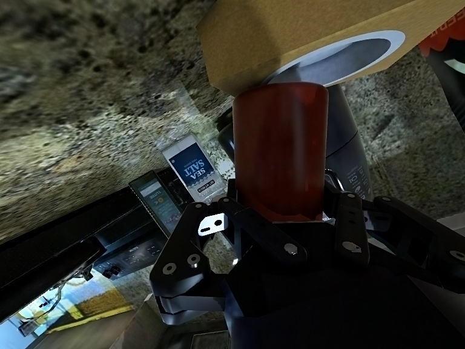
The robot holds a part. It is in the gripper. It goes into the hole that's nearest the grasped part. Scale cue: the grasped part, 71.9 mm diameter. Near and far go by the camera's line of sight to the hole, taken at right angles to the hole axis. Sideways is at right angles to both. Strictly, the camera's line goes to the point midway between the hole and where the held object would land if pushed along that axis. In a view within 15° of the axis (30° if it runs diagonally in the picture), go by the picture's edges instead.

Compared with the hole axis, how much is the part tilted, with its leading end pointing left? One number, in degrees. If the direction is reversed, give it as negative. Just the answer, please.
-9
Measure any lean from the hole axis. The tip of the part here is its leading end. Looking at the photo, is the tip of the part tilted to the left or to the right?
To the right.
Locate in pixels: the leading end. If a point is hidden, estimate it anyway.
x=277, y=95
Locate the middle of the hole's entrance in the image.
x=318, y=74
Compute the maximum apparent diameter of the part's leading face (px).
92 px
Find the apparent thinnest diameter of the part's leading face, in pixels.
24 px
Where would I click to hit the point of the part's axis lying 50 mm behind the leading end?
x=277, y=158
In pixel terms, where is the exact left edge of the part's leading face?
x=236, y=101
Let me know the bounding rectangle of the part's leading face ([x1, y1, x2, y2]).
[234, 79, 326, 105]
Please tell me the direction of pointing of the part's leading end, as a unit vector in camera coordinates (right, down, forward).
[-0.04, -0.98, -0.17]
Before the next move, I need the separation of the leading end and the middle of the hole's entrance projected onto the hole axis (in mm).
5.7 mm
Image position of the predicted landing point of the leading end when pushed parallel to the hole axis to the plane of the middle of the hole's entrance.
x=276, y=88
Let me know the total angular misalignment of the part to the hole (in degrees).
10°
